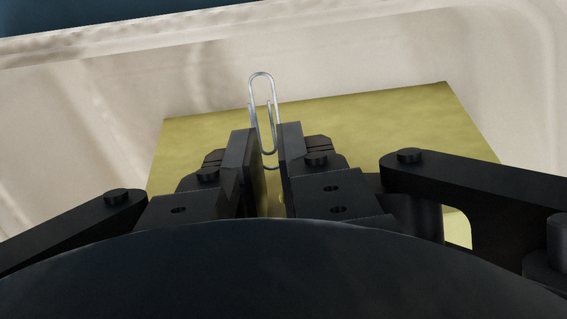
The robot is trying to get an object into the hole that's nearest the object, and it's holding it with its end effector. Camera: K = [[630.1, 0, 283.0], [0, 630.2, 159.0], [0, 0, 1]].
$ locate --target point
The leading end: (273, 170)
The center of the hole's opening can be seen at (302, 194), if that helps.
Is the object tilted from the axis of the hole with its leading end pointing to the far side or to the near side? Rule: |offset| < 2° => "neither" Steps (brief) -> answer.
Leading end at (273, 170)
30 mm back along its center line: (257, 72)
If it were straight, that would be at (258, 71)
The difference has a component of 0.5 px to the near side
At about 1.49 px/mm, that's 0.5 / 1.49 = 0.3 mm
Its rear end leans asin(0.3 / 30) = 1° that way, so its leading end points to the far side
So: neither

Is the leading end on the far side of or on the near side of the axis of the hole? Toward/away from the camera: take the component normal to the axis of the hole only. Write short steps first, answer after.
Leading end at (273, 170), hole at (302, 194)
Gap along the axis ≈ 8.2 mm
Pushed straight in, it lands at (277, 194)
Its miss has a component of 4.5 px to the far side
Scale that way ≈ 1.94 px/mm
Offset = 4.5 / 1.94 = 2.3 mm
So: Far side

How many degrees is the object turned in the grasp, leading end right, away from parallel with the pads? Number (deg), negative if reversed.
0

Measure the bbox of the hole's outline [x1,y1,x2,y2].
[278, 185, 327, 204]

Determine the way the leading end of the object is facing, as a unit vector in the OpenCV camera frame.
[0.13, 0.85, 0.52]

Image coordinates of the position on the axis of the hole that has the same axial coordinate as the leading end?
(299, 170)

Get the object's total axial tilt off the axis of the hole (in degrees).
1°
